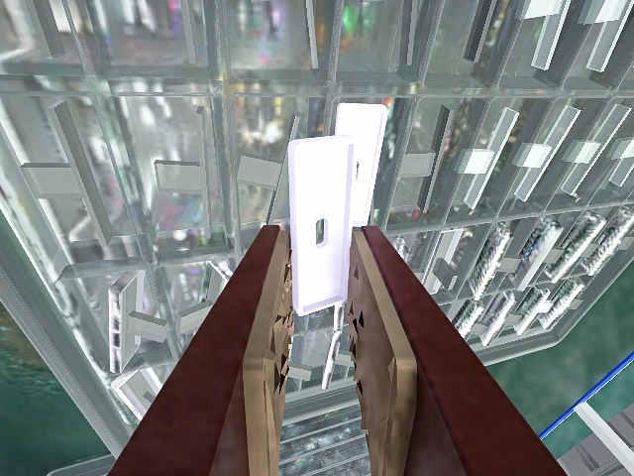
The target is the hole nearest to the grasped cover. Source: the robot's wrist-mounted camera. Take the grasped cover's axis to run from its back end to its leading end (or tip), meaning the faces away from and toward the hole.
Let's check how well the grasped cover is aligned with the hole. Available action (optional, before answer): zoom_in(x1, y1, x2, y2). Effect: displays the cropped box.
zoom_in(100, 40, 460, 400)
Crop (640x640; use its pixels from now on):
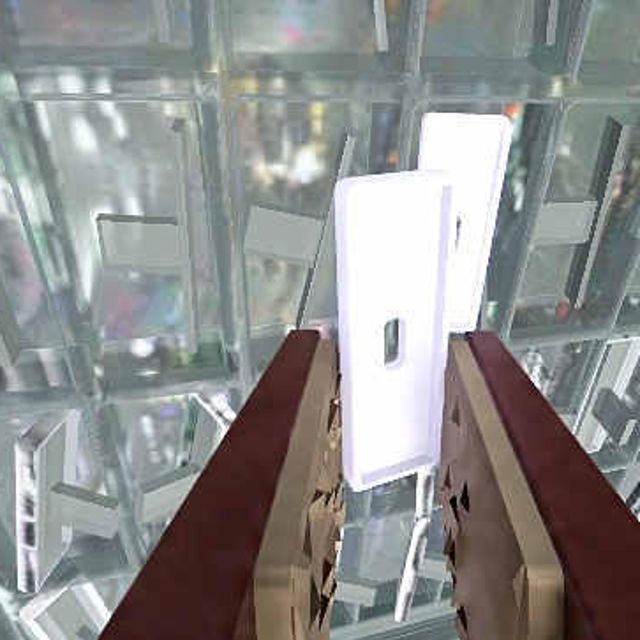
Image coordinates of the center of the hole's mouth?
[317, 254]
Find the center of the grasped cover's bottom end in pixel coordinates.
[388, 338]
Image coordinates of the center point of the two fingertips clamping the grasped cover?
[391, 424]
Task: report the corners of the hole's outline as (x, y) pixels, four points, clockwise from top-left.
[230, 101], [402, 102], [377, 359], [249, 375]
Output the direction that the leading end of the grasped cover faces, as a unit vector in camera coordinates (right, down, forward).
[-0.45, -0.45, 0.77]
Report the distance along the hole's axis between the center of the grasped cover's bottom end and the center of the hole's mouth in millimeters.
24.1 mm
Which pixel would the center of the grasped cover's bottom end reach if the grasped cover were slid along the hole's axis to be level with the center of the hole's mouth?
[335, 238]
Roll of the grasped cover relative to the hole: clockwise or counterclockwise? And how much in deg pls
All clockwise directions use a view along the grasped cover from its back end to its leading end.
1° counterclockwise
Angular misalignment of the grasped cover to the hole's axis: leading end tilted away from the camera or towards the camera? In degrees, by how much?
4° away
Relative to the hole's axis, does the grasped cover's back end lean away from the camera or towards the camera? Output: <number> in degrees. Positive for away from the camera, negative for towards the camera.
-4
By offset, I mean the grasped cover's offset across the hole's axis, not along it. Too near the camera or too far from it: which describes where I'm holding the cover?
Too near the camera.
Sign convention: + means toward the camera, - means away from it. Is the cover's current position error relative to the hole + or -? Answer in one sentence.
The error is +.
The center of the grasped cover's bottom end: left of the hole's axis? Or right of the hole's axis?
Right
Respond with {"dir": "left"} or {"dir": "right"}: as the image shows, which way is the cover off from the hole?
{"dir": "right"}
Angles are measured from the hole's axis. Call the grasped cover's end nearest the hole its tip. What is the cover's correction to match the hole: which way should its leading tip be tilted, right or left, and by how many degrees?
Right, 11 degrees
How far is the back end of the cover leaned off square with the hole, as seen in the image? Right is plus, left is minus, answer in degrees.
11°
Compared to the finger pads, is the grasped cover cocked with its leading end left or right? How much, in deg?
26° left
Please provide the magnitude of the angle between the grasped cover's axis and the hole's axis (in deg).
12
